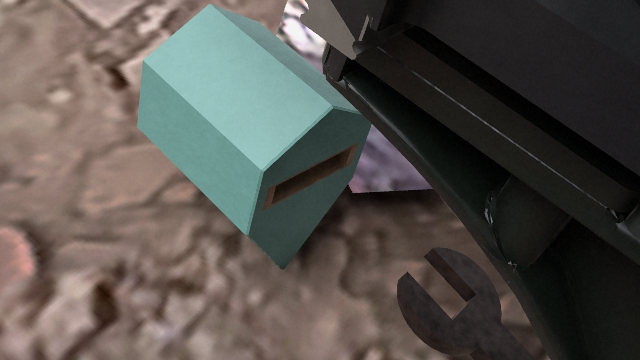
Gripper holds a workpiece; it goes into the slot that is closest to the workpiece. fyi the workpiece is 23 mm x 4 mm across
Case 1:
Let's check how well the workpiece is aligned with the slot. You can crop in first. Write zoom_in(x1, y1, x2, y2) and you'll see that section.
zoom_in(240, 0, 600, 360)
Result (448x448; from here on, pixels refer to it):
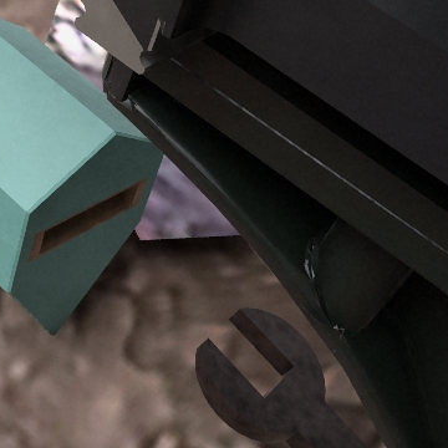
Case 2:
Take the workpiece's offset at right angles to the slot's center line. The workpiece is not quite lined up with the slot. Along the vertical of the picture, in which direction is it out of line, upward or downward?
Upward
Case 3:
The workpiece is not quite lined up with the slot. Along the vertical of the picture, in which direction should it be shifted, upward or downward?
Downward
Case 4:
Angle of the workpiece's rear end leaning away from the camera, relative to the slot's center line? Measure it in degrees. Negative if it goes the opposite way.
14
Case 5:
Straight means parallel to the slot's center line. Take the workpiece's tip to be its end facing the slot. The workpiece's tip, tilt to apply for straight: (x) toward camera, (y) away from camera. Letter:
y
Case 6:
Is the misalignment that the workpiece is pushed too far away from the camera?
No
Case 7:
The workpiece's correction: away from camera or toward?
Away from the camera.
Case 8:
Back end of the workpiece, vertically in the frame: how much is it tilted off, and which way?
5°, down
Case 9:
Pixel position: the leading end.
(218, 328)
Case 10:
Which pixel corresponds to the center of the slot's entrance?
(90, 217)
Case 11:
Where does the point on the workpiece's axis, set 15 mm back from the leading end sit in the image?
(280, 394)
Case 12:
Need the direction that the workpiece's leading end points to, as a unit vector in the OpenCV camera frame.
[-0.67, -0.72, 0.17]
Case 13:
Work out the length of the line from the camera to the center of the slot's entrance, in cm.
18.3 cm
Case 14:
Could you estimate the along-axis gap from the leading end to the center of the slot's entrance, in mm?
34.4
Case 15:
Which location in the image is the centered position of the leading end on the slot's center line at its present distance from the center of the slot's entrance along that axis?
(222, 336)
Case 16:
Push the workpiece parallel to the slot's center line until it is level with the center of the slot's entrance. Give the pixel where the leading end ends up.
(82, 206)
